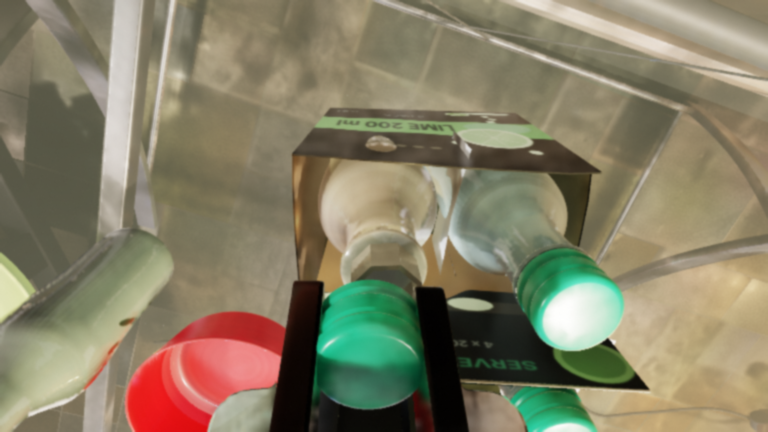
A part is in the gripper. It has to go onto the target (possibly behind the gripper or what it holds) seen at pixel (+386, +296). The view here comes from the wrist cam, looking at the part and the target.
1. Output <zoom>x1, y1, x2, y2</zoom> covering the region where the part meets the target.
<zoom>280, 240, 460, 420</zoom>
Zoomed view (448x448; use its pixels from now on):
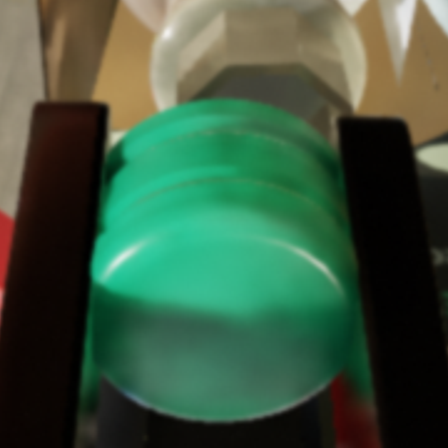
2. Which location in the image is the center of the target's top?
(265, 141)
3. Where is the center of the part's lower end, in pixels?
(221, 201)
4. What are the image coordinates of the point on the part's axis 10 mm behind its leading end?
(222, 274)
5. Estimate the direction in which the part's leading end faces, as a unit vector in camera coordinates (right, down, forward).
[-0.04, -0.46, 0.89]
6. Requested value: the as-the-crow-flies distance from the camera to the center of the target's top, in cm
12.2 cm
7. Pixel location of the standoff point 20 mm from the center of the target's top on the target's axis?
(276, 262)
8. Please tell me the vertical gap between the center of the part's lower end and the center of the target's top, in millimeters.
10.2
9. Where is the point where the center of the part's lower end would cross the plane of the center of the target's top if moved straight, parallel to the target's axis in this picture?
(220, 145)
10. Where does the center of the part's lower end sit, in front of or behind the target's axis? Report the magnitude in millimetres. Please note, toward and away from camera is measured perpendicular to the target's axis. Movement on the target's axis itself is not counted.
0.0 mm
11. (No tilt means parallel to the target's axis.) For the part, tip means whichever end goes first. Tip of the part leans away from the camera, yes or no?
No
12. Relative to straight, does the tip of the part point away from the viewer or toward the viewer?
toward
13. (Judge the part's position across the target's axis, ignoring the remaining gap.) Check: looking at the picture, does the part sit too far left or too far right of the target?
Too far left
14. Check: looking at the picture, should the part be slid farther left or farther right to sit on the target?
Farther right
